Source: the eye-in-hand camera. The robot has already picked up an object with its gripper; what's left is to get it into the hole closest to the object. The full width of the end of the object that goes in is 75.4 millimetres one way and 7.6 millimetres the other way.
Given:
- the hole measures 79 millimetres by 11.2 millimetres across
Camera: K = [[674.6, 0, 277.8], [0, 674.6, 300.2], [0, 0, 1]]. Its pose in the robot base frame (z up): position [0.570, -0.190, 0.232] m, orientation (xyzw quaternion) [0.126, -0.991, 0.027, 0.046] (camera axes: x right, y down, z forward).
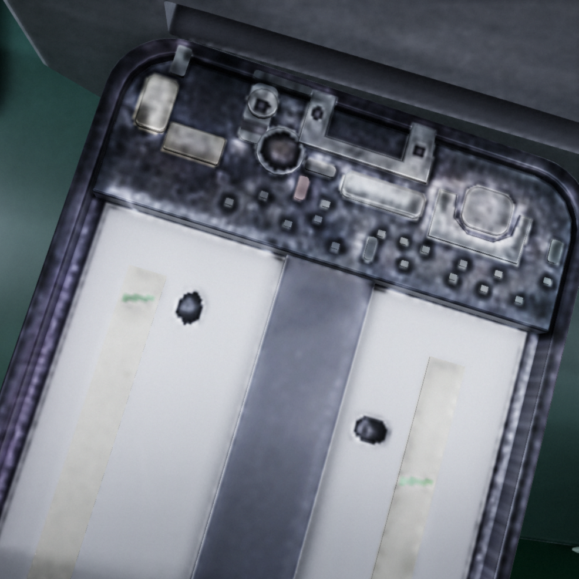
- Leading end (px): (367, 109)
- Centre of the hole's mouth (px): (422, 92)
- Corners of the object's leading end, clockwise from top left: (158, 28), (577, 167), (552, 180), (162, 52)
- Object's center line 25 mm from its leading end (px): (323, 262)
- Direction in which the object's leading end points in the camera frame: [0.28, -0.95, 0.12]
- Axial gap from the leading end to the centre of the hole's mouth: 3.8 mm
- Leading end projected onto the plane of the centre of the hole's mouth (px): (373, 85)

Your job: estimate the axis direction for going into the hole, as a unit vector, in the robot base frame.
[0.00, -1.00, 0.00]

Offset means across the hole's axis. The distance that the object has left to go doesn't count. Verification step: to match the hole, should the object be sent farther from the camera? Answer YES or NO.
NO

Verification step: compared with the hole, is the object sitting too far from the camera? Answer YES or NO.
YES

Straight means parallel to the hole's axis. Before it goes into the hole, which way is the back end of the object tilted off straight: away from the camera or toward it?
The back end is tilted 3.6° toward the camera.

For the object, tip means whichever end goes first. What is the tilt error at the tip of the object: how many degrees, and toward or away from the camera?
3.6° away from the camera

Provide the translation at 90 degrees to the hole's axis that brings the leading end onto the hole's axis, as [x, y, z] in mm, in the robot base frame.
[-7.1, 0.0, 2.7]

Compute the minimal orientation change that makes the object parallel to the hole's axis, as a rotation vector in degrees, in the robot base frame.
[-3, 0, 2]

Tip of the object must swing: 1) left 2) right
1
